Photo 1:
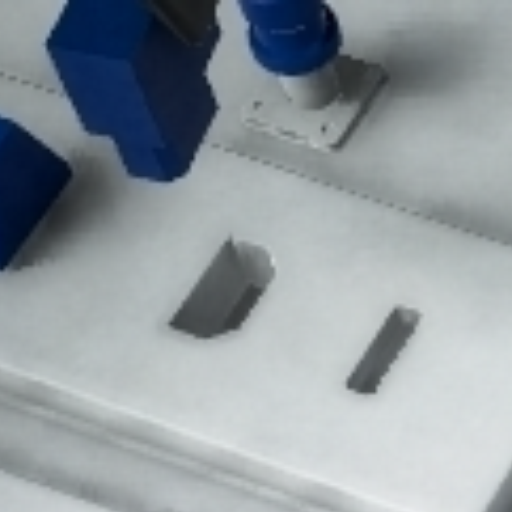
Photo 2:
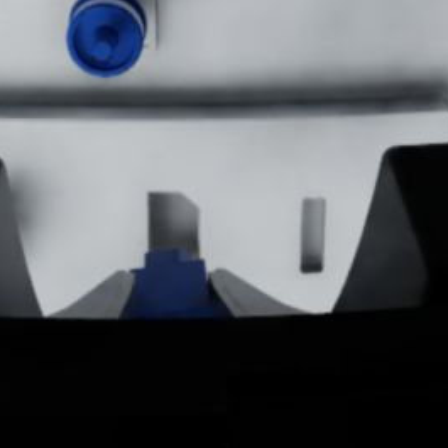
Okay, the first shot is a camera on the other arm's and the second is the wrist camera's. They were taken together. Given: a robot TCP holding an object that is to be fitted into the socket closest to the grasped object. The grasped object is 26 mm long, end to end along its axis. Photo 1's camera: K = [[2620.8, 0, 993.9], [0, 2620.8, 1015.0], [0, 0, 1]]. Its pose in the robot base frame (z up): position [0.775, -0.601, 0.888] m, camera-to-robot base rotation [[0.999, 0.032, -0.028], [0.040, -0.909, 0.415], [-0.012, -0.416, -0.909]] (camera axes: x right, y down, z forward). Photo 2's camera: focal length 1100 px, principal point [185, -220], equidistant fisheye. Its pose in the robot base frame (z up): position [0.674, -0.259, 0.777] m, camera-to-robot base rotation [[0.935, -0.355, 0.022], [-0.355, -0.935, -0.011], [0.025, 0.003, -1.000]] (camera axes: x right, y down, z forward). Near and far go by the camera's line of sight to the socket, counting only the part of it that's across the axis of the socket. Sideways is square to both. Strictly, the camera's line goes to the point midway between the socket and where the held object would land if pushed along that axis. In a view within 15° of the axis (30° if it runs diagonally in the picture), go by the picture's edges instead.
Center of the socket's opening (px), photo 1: [227, 290]
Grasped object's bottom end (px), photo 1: [176, 135]
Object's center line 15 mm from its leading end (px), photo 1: [143, 56]
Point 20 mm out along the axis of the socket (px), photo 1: [189, 196]
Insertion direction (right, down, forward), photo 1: [0.01, 0.42, 0.91]
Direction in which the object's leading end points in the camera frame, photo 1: [0.01, 0.40, 0.91]
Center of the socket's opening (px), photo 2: [174, 235]
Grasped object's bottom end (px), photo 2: [175, 291]
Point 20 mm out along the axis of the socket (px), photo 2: [176, 279]
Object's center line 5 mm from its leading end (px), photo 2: [176, 305]
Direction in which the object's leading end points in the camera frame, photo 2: [-0.03, -0.01, 1.00]
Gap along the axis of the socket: 29.7 mm
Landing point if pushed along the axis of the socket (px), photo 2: [173, 224]
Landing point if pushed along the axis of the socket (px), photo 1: [234, 277]

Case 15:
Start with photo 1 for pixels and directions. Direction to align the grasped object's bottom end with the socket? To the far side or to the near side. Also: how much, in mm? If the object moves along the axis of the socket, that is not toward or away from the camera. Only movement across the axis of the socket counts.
Near side, 1.8 mm

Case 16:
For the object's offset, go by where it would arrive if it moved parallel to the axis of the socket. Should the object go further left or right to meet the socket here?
left

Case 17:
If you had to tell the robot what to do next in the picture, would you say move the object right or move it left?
I'd say move it left.
